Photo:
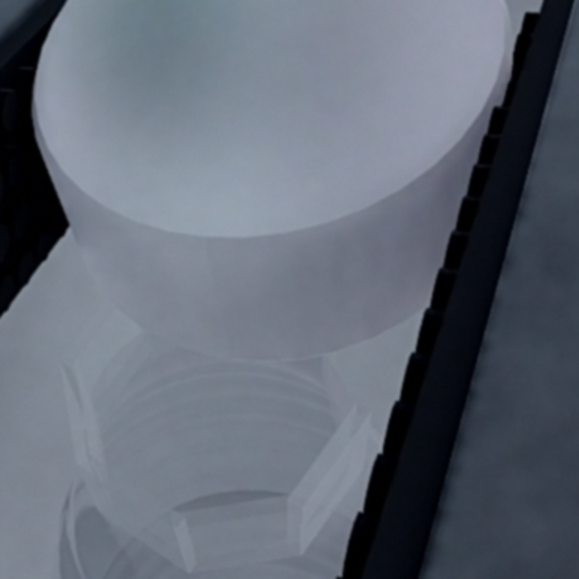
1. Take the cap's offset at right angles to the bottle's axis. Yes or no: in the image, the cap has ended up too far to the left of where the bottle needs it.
No

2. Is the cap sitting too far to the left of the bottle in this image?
No

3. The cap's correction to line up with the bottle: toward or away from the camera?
Toward

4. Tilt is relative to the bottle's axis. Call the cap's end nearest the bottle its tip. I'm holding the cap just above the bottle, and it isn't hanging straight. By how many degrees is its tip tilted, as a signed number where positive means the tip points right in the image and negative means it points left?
3°

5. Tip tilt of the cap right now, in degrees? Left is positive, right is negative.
-3°

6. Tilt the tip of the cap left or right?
Left

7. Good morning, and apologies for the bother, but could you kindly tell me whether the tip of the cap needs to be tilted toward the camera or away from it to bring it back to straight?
Away
